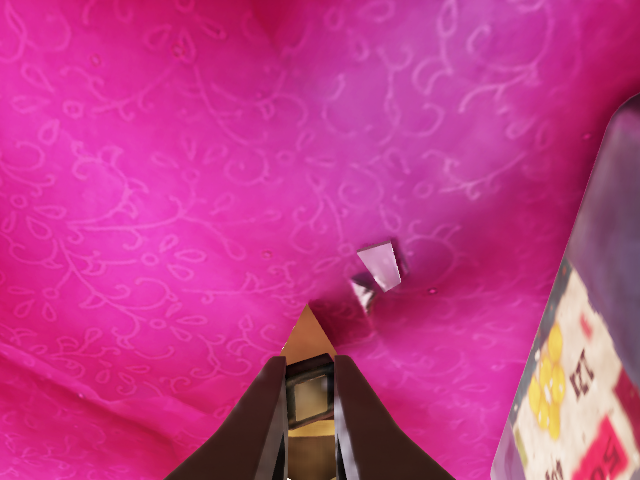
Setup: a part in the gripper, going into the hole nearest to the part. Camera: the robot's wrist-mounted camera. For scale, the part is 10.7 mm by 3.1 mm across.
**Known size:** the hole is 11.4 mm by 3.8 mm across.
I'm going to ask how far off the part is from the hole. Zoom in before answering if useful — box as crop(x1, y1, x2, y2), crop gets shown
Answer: crop(240, 350, 360, 470)
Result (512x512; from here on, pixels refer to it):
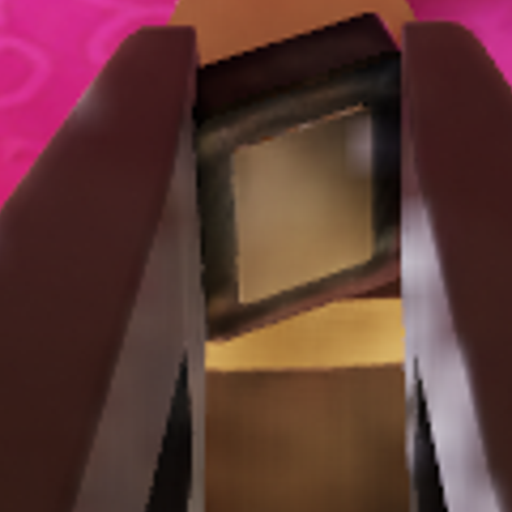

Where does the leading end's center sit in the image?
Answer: (296, 293)

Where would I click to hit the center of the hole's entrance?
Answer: (301, 334)

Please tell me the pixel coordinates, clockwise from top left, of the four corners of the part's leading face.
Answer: (183, 308), (383, 237), (407, 279), (204, 353)

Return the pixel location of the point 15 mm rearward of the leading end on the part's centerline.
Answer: (288, 74)

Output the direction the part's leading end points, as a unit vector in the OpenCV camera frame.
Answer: [0.01, 0.84, 0.55]

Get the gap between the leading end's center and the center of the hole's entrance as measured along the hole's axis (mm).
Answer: 2 mm

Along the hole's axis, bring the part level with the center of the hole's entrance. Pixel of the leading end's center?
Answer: (296, 322)

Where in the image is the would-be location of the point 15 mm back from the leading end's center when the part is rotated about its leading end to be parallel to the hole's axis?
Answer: (291, 80)

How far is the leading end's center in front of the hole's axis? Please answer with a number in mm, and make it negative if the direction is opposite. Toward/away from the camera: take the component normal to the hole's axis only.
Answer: -1

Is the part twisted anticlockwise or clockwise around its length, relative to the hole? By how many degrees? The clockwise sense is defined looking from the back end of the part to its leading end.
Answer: Anticlockwise, 21 degrees

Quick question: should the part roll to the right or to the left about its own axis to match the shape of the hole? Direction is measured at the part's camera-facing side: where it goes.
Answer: Left

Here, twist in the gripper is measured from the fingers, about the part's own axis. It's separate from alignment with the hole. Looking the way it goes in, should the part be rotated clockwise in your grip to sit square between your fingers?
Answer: Yes

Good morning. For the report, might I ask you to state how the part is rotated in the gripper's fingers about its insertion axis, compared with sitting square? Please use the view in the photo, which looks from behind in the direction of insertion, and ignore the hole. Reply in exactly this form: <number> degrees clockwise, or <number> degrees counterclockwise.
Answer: 23 degrees counterclockwise
